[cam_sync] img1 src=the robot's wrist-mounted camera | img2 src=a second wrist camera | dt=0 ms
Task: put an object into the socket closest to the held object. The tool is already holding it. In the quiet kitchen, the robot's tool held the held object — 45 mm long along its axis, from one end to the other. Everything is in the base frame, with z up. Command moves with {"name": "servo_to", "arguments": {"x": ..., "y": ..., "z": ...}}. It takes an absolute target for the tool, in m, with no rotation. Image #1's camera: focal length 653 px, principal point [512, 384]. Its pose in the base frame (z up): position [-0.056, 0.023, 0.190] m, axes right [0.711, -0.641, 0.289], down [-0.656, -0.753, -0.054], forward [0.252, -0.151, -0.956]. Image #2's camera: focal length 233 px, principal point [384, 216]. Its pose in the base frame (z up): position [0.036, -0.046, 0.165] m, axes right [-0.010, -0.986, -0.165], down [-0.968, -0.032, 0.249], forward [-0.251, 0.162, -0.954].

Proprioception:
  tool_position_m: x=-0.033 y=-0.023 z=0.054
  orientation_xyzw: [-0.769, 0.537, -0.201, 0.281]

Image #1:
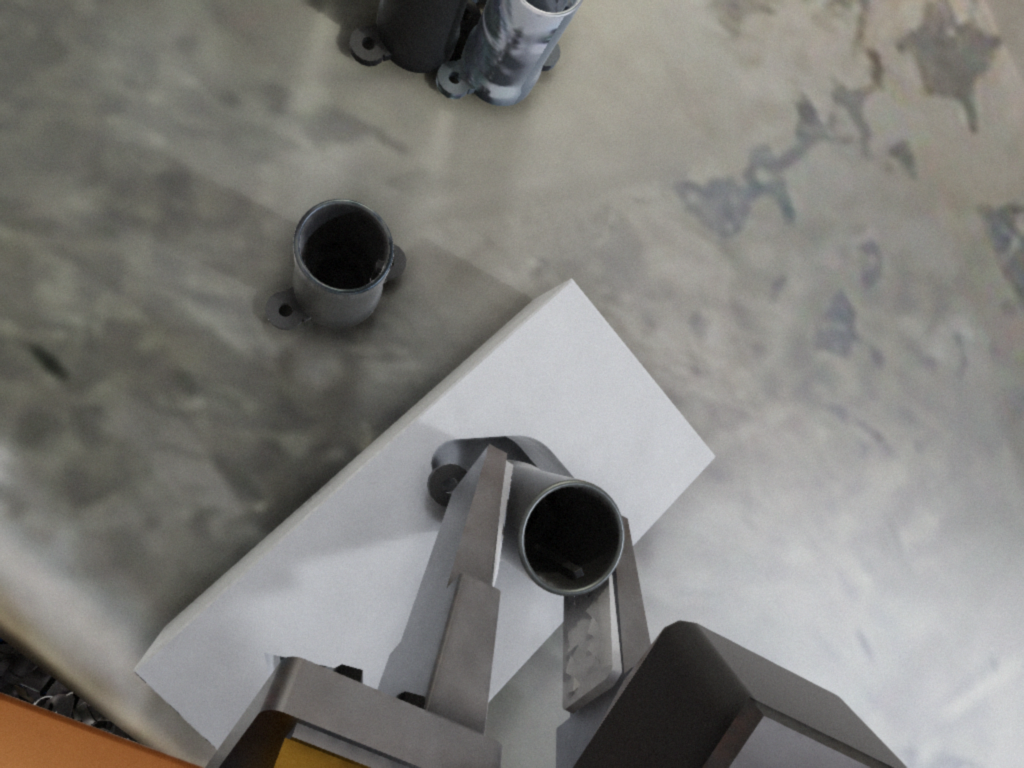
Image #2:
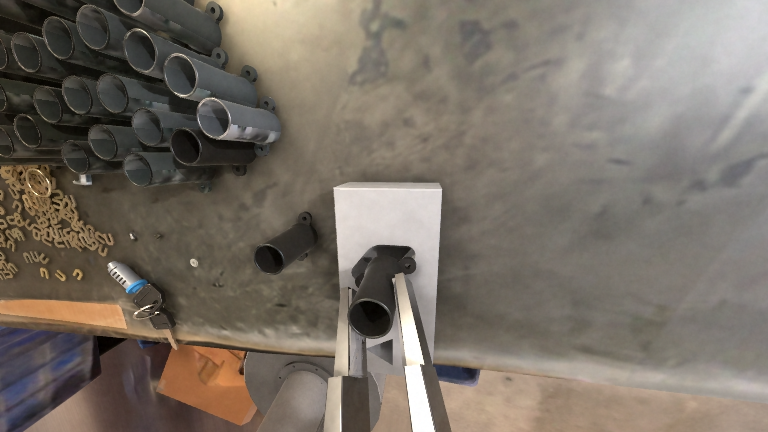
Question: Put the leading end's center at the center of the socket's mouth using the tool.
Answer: {"name": "servo_to", "arguments": {"x": -0.028, "y": -0.021, "z": 0.054}}
